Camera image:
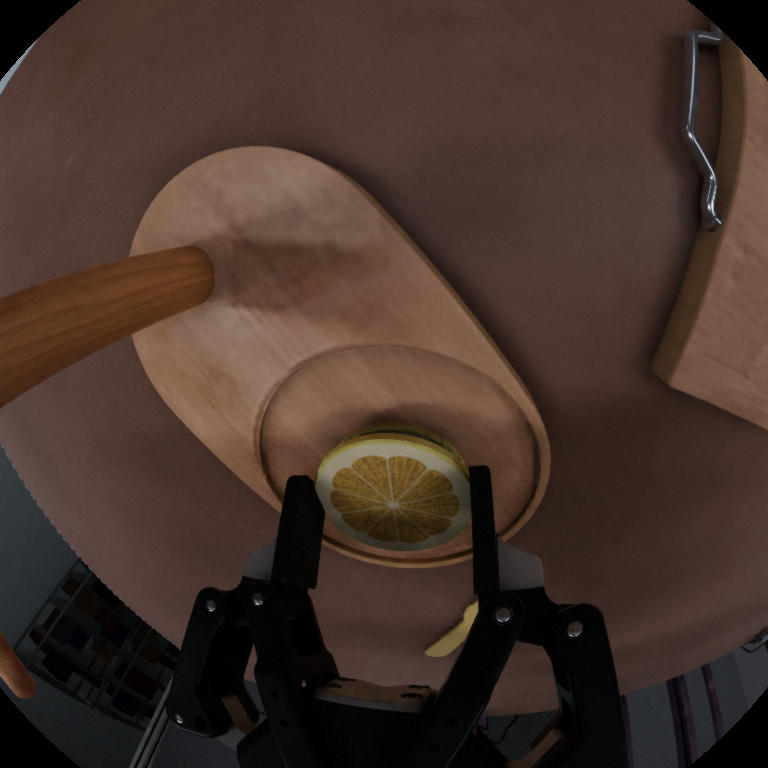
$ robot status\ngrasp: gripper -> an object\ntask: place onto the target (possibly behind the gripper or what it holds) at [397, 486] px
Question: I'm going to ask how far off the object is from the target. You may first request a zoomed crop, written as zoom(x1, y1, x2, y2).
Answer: zoom(270, 280, 580, 590)
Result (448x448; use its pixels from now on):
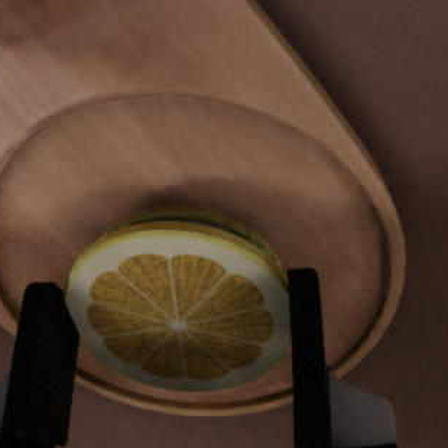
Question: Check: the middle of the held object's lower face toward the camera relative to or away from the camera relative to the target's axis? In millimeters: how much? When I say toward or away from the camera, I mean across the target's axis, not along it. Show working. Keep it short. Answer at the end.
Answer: Leading end at [180, 313], target at [183, 298]
Gap along the axis ≈ 14.6 mm
Pushed straight on, it lands at [187, 275]
Its miss has a component of 22.9 px toward the camera
Scale that way ≈ 2.59 px/mm
Offset = 22.9 / 2.59 = 8.8 mm
So: Toward, 8.8 mm
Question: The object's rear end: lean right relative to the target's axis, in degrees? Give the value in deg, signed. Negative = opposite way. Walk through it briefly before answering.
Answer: Leading end at [180, 313]
10 mm back along its center line: [174, 343]
If it were straight, that would be at [174, 343]
The difference has a component of 0.2 px right
At about 4.27 px/mm, that's 0.2 / 4.27 = 0.0 mm
Its rear end leans asin(0.0 / 10) = 0° that way
So: 0
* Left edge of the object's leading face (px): [68, 289]
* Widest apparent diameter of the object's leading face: 231 px
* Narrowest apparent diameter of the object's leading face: 158 px
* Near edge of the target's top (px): [199, 216]
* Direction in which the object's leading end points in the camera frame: [0.16, -0.46, 0.88]
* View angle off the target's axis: 45 deg
